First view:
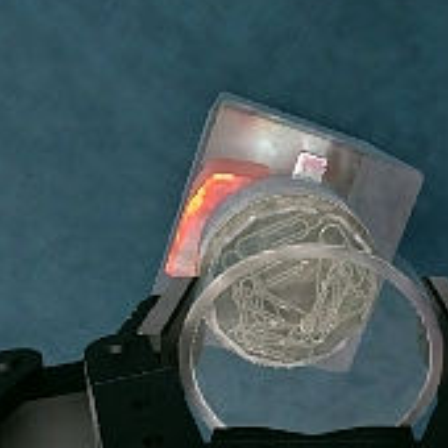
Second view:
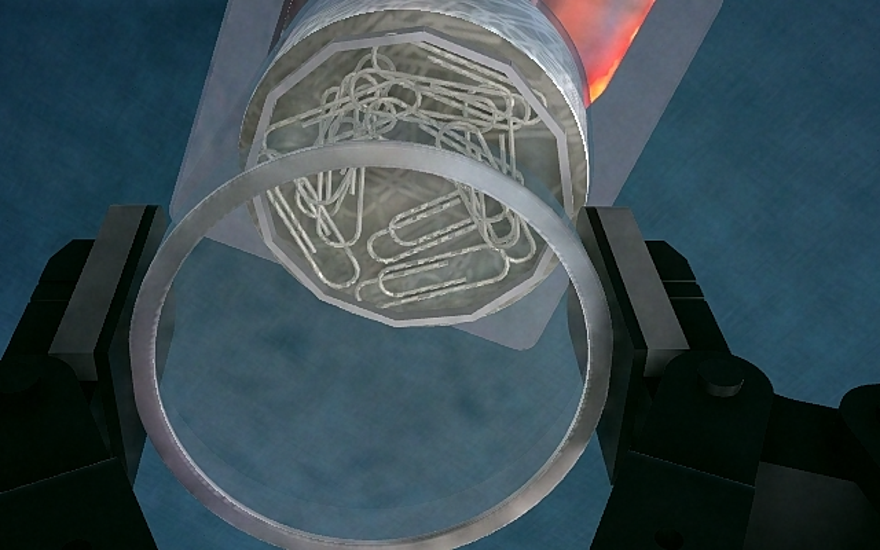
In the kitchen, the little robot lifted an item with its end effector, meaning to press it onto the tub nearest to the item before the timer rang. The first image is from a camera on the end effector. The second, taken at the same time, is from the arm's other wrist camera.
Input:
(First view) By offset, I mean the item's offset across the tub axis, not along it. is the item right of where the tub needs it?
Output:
yes
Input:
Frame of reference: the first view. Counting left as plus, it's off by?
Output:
-1.0 mm
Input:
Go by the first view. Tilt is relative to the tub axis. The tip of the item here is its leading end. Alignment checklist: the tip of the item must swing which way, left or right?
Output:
left
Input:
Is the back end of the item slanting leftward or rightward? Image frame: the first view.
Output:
It slants leftward.
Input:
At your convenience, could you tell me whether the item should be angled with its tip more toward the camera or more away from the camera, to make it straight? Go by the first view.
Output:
Away
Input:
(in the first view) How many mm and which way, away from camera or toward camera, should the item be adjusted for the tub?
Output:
2.6 mm away from the camera.
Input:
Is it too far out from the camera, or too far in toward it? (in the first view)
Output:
Too far in toward the camera, 2.6 mm.
